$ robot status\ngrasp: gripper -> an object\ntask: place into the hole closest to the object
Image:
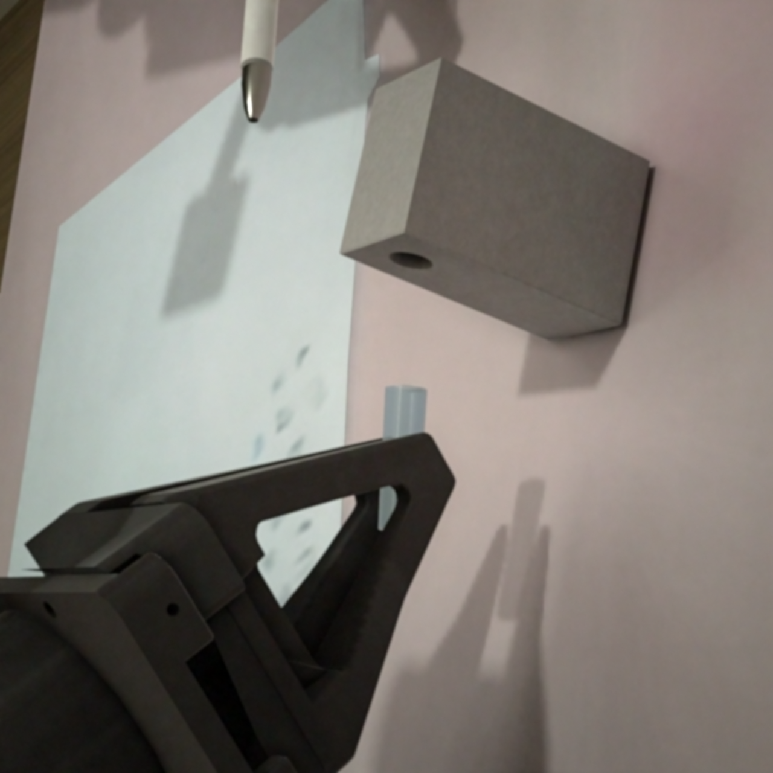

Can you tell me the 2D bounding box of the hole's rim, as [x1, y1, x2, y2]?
[388, 251, 433, 269]

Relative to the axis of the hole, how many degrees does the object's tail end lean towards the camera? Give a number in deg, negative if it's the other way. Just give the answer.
-6

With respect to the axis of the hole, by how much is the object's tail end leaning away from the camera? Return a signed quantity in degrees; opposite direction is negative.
6

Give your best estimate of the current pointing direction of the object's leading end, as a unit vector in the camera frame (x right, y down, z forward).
[0.06, -0.99, 0.16]

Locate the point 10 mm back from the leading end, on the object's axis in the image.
x=404, y=429

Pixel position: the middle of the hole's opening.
x=410, y=260

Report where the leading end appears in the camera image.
x=406, y=386

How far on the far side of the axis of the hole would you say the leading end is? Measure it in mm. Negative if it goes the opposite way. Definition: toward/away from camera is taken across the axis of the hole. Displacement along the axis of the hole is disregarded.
8.9

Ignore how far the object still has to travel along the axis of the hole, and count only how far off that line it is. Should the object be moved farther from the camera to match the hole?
No

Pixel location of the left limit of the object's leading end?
x=385, y=385

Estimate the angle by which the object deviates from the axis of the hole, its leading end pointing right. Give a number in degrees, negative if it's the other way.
-9

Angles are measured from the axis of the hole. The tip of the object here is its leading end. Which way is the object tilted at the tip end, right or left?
Left

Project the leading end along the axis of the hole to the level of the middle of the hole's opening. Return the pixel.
x=429, y=277

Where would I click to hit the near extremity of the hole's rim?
x=412, y=253
